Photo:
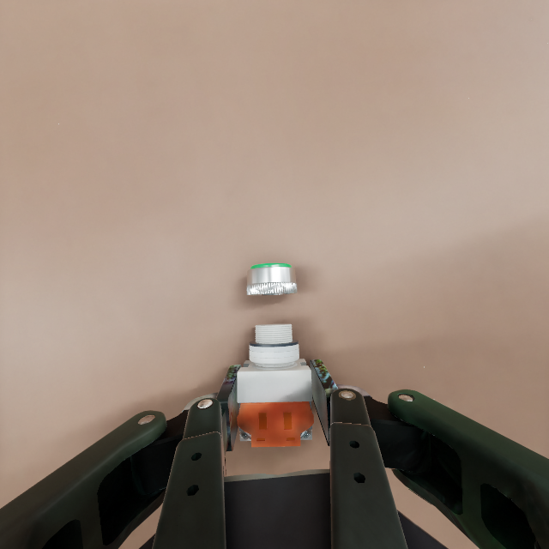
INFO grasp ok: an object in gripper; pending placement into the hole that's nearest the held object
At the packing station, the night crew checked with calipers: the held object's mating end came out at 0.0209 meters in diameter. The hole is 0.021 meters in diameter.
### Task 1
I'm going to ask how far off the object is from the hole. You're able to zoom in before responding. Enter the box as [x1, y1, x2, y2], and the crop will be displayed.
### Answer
[140, 240, 380, 480]
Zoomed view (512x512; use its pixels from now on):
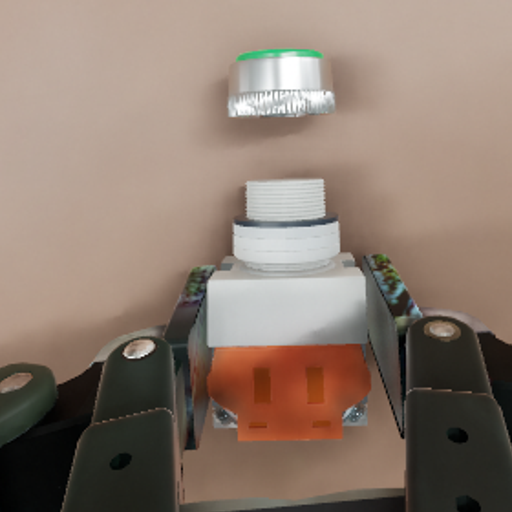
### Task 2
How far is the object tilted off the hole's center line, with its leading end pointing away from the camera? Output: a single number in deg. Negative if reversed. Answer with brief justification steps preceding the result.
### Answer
Leading end at (284, 180)
50 mm back along its center line: (290, 386)
If it were straight, that would be at (293, 378)
The difference has a component of 7.9 px toward the camera
At about 2.12 px/mm, that's 7.9 / 2.12 = 3.7 mm
Its back end leans asin(3.7 / 50) = 4° that way, so its leading end points away from the camera
Final answer: 4
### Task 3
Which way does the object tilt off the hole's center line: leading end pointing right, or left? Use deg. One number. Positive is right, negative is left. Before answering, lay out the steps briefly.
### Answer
Leading end at (284, 180)
50 mm back along its center line: (290, 386)
If it were straight, that would be at (293, 378)
The difference has a component of 2.9 px left
At about 3.96 px/mm, that's 2.9 / 3.96 = 0.7 mm
Its back end leans asin(0.7 / 50) = 1° that way, so its leading end points right
Final answer: 1
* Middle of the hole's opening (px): (282, 115)
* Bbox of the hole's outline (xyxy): [242, 113, 321, 117]
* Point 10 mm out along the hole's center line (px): (283, 153)
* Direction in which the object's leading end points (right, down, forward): [-0.03, -0.98, 0.18]
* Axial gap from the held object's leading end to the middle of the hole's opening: 17.2 mm
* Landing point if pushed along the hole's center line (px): (282, 115)
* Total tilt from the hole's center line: 4°
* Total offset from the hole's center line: 1.8 mm
